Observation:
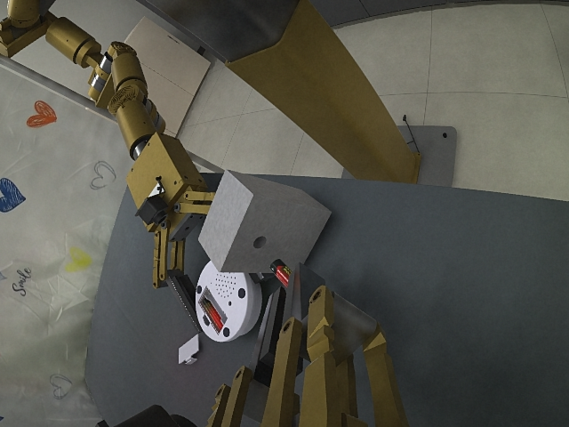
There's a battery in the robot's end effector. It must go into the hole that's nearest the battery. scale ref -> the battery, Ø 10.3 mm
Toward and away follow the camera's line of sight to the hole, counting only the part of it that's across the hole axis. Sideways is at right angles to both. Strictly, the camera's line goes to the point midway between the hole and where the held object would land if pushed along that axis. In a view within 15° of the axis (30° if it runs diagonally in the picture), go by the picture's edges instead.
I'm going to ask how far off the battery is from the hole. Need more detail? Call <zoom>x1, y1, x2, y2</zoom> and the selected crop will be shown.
<zoom>220, 210, 320, 310</zoom>
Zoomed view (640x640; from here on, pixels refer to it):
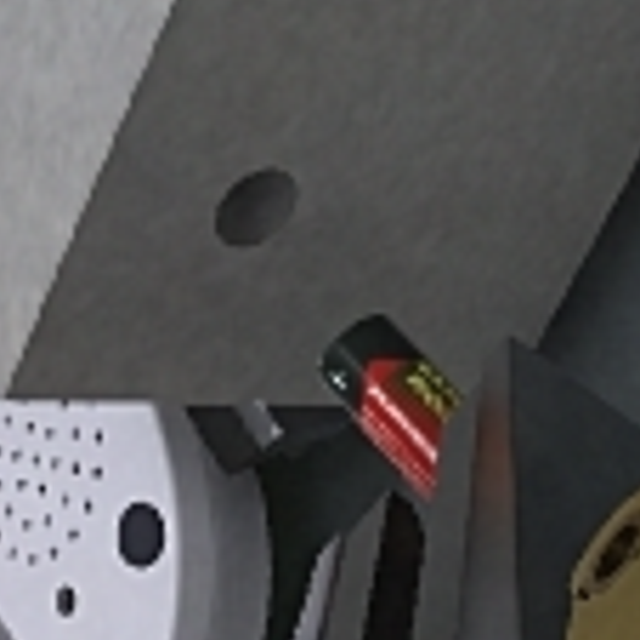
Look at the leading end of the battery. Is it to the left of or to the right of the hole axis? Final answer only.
left
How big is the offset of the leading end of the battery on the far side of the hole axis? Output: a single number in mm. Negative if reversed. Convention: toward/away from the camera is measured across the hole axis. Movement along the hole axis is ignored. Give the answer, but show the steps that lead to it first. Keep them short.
Leading end at (347, 340), hole at (256, 208)
Gap along the axis ≈ 20.1 mm
Pushed straight in, it lands at (256, 237)
Its miss has a component of 21.3 px further from the camera
Scale that way ≈ 5.66 px/mm
Offset = 21.3 / 5.66 = 3.8 mm
=> +3.8
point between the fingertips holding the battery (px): (492, 518)
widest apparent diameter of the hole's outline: 96 px
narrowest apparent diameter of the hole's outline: 64 px
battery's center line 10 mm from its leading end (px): (404, 402)
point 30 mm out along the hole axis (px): (398, 366)
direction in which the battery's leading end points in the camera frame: [-0.63, -0.59, 0.50]
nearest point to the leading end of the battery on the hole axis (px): (348, 311)
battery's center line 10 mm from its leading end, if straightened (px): (397, 396)
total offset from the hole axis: 4.4 mm
